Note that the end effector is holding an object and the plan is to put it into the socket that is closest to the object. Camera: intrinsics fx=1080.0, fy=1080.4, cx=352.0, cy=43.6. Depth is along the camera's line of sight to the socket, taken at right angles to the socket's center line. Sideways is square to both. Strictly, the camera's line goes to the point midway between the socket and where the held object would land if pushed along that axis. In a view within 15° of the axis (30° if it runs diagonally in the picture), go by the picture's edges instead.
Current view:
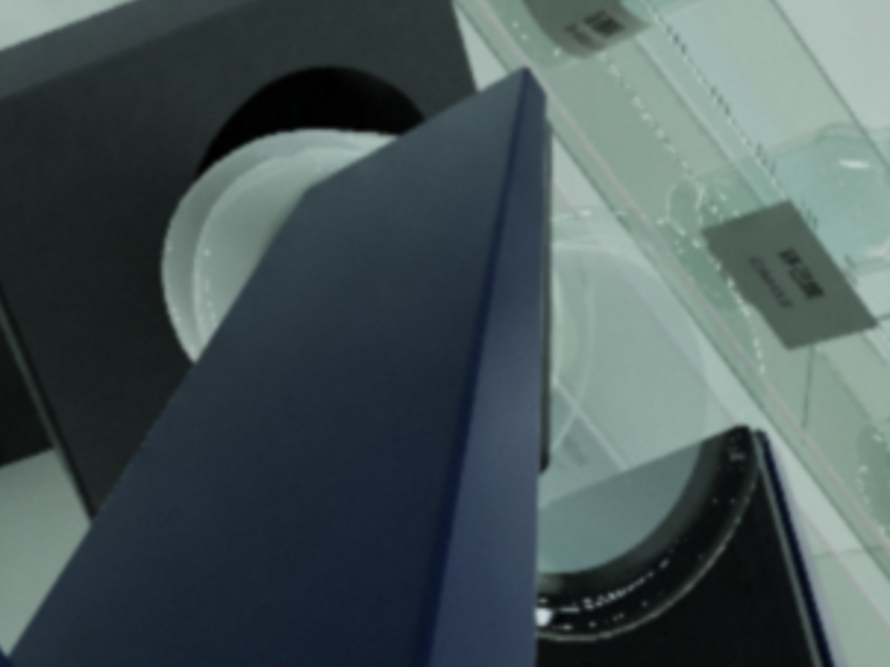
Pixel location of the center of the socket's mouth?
(324, 206)

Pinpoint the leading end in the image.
(296, 265)

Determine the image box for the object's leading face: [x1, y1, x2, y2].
[162, 132, 420, 403]

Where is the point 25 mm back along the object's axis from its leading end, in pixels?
(346, 292)

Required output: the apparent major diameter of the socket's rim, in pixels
285 px

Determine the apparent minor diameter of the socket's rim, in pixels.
243 px

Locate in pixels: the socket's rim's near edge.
(212, 137)

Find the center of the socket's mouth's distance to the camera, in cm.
18.4 cm

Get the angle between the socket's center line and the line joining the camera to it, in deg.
29°

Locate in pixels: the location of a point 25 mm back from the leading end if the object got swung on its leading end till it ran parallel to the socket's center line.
(368, 314)

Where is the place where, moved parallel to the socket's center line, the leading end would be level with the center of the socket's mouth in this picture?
(282, 256)

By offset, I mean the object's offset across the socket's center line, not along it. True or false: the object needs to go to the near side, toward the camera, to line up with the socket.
False

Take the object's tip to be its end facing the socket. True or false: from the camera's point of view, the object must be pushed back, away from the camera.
True

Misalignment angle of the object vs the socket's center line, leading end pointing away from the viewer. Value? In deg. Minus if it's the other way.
+11

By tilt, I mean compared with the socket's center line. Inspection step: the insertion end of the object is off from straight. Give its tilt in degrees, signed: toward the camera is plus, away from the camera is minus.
-11°

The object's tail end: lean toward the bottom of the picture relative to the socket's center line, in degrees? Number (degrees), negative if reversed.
-3

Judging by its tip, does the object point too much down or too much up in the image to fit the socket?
down
